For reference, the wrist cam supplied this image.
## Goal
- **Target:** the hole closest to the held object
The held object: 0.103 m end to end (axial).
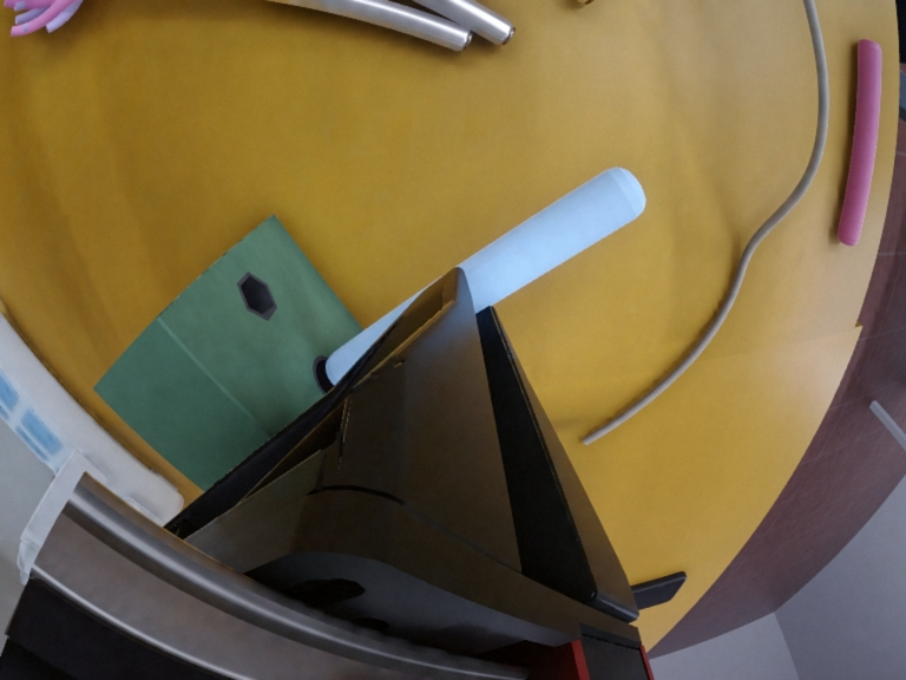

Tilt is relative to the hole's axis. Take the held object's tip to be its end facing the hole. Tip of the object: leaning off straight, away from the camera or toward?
Away
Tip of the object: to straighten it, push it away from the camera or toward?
Toward
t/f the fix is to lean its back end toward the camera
false
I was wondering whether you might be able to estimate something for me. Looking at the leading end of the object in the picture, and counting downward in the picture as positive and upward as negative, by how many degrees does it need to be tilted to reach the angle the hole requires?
-4°
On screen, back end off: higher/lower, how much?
Higher, 4°
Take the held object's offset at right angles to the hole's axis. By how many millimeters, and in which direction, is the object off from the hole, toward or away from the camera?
2 mm away from the camera
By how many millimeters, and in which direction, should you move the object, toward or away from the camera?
2 mm toward the camera
